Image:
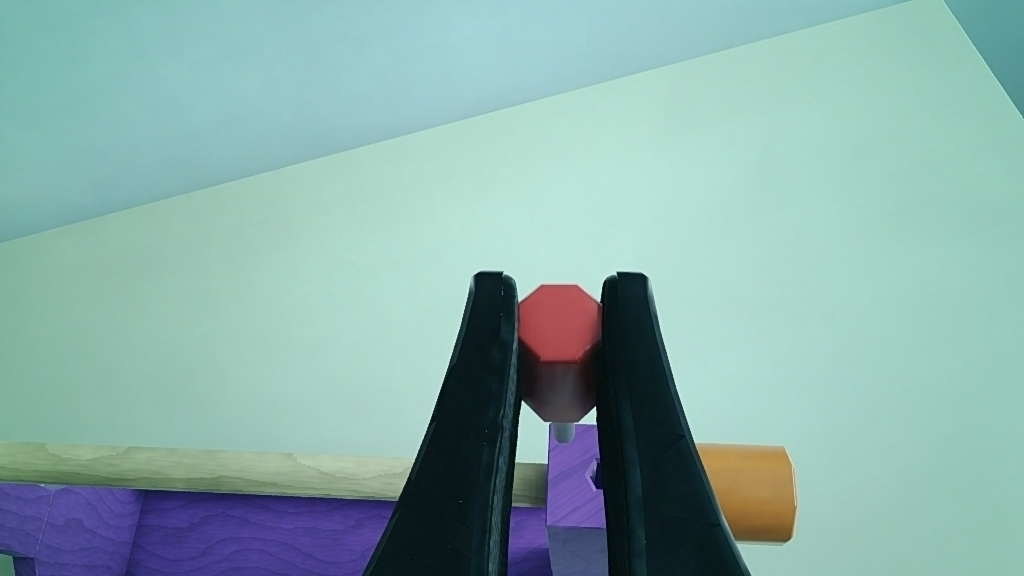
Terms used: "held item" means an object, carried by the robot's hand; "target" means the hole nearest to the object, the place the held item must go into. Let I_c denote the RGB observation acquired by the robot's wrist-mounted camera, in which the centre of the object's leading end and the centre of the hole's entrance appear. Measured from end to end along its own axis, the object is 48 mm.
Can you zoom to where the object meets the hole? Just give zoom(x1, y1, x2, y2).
zoom(480, 320, 670, 510)
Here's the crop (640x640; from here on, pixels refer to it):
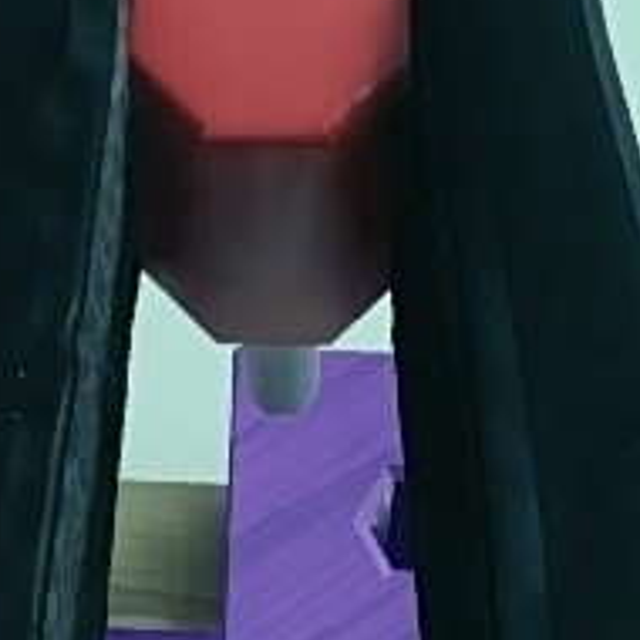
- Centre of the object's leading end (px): [282, 399]
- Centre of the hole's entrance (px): [419, 522]
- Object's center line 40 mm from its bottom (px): [269, 83]
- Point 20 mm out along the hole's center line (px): [431, 439]
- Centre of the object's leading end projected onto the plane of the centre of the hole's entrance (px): [285, 488]
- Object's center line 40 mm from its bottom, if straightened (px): [276, 150]
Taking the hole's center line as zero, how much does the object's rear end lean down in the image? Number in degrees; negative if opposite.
-5
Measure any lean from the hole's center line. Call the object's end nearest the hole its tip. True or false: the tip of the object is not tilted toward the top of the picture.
True
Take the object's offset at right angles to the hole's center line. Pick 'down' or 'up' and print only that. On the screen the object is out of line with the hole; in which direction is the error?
up
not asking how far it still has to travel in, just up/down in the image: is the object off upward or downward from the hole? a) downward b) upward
b
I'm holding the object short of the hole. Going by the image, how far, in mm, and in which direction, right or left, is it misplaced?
8 mm, left
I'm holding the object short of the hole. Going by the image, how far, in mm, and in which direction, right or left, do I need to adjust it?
8 mm, right
